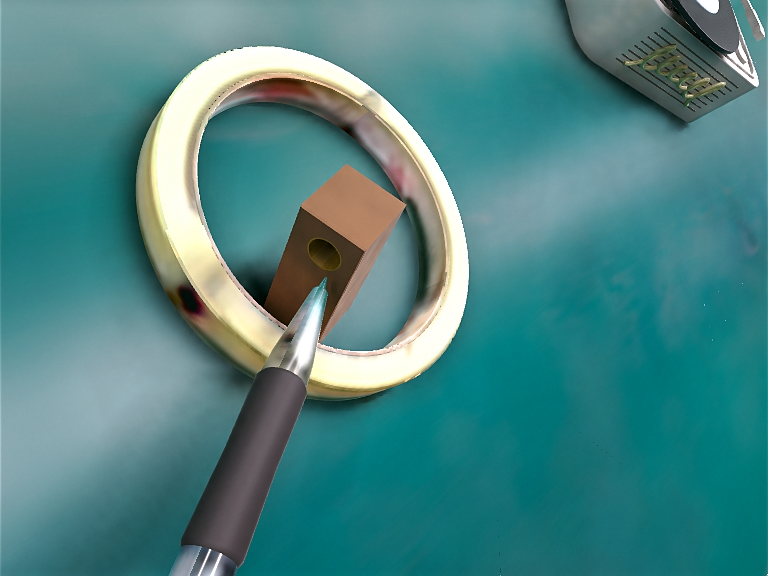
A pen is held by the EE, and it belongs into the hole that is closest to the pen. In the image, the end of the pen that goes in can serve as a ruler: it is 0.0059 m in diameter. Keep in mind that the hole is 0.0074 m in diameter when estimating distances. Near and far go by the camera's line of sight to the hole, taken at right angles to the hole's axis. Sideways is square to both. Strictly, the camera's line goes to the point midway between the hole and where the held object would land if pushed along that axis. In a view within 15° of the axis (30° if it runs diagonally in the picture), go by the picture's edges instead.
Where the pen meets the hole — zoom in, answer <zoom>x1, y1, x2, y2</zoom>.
<zoom>210, 190, 390, 370</zoom>
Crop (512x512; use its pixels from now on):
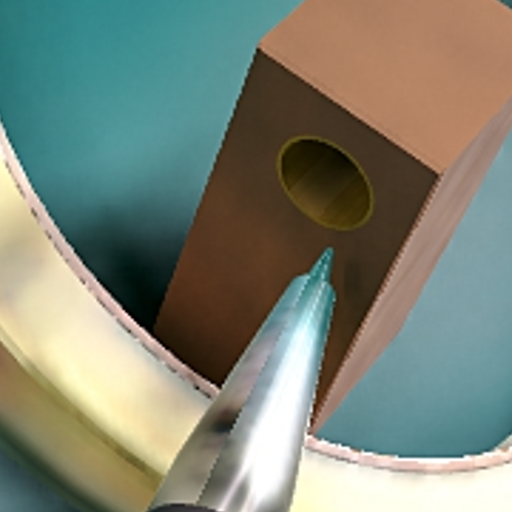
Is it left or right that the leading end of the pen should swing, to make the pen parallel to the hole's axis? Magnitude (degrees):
Right, 15 deg
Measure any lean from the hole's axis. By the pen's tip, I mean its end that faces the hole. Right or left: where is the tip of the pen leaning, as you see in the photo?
left
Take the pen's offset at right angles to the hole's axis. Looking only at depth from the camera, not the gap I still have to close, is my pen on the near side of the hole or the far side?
It's on the far side.
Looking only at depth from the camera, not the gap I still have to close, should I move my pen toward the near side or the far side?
Toward the near side.
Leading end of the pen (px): (329, 250)
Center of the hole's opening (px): (325, 183)
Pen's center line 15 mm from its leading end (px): (263, 410)
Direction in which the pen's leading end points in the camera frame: [0.23, -0.71, 0.67]
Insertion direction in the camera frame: [0.46, -0.58, 0.67]
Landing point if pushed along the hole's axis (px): (350, 228)
